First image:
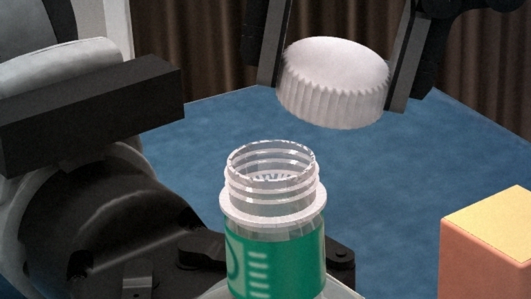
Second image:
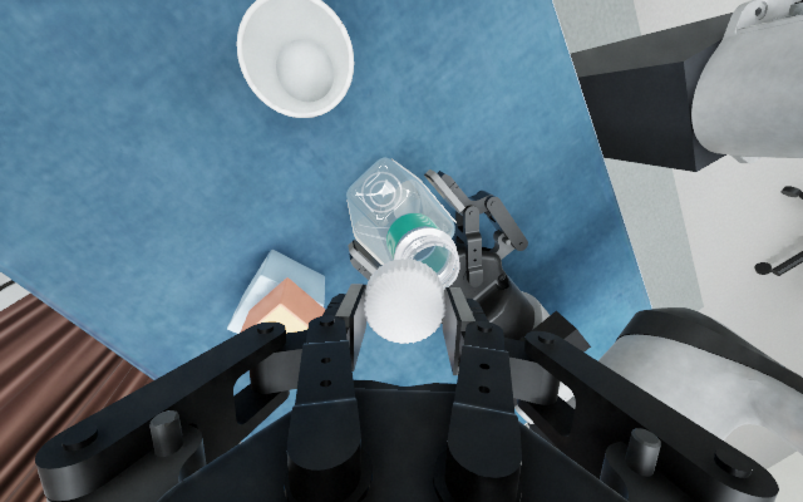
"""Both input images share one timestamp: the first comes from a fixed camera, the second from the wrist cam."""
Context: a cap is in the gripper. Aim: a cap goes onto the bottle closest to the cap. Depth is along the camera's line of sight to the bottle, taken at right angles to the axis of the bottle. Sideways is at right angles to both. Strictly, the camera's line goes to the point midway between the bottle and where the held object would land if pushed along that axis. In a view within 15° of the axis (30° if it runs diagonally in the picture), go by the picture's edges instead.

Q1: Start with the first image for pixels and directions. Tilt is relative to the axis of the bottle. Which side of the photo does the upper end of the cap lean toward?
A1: The right.
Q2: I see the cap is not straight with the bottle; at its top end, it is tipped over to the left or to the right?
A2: It is tipped to the right.
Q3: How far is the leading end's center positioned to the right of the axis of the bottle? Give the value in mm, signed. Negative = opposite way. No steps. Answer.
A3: 20.2
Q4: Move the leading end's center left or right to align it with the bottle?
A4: left
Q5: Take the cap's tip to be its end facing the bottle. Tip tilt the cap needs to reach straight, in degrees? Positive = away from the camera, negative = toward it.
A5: -7°
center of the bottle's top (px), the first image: [271, 159]
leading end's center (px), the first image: [329, 98]
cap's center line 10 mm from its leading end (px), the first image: [335, 72]
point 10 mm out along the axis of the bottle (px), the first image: [269, 133]
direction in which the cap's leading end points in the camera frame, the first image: [-0.16, 0.81, 0.56]
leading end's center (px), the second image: [404, 295]
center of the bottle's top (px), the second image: [433, 269]
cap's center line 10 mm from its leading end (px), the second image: [404, 304]
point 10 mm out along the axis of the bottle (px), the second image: [438, 277]
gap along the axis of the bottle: 22.3 mm
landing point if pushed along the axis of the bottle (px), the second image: [396, 274]
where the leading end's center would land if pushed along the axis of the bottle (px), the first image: [330, 157]
